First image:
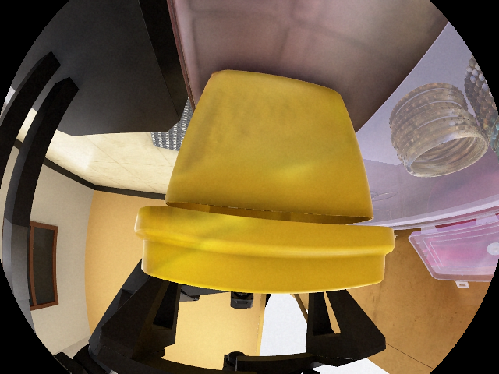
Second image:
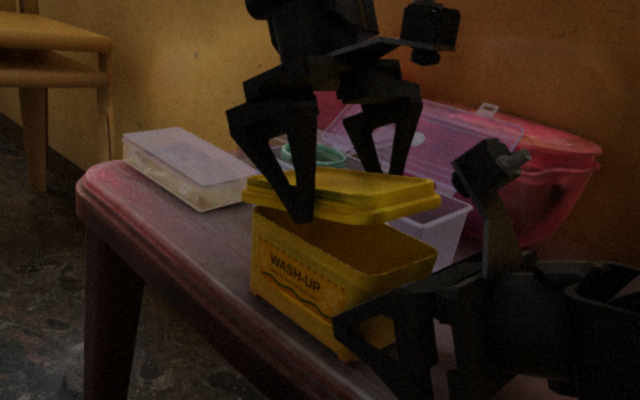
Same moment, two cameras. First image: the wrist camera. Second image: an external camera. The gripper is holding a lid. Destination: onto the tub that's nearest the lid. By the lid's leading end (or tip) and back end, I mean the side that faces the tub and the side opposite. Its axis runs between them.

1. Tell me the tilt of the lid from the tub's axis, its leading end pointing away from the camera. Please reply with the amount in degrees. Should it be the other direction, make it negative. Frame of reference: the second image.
-7

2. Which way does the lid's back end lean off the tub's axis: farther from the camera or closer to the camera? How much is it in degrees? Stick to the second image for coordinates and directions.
farther, 7 degrees

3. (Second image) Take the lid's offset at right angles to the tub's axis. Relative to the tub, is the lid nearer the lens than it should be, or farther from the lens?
Farther

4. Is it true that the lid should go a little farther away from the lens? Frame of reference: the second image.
No

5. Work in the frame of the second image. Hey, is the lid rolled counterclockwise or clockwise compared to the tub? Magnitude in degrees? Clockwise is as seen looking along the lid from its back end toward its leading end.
clockwise, 1 degree

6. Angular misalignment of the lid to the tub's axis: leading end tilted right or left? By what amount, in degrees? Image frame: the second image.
right, 11 degrees

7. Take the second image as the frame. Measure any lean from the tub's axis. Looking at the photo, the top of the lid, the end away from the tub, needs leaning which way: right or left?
right

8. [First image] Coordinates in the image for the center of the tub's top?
(257, 225)

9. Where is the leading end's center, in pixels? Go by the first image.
(253, 255)

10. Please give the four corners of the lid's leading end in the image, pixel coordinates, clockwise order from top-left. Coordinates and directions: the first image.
(118, 192), (409, 224), (288, 267), (195, 258)

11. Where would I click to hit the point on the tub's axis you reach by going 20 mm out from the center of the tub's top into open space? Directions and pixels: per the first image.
(255, 257)

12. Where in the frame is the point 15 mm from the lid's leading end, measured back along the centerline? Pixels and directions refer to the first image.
(252, 281)

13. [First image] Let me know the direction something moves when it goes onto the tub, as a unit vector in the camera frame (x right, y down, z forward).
[0.07, -0.95, 0.29]

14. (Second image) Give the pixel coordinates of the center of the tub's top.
(342, 229)

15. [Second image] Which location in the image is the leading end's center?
(336, 202)

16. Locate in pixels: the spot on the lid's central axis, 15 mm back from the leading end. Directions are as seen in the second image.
(336, 182)

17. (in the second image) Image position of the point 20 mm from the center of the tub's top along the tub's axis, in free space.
(346, 203)

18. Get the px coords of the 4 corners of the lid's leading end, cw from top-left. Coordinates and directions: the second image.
(232, 200), (317, 184), (450, 204), (365, 228)

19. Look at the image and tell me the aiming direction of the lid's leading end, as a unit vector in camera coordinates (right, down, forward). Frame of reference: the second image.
[0.02, 0.98, 0.19]

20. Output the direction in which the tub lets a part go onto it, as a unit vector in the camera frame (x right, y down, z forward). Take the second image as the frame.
[-0.15, 0.93, 0.33]

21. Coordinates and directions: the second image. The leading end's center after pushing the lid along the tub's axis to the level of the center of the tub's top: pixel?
(332, 225)

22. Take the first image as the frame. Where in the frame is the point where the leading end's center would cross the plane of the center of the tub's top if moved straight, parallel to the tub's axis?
(256, 224)
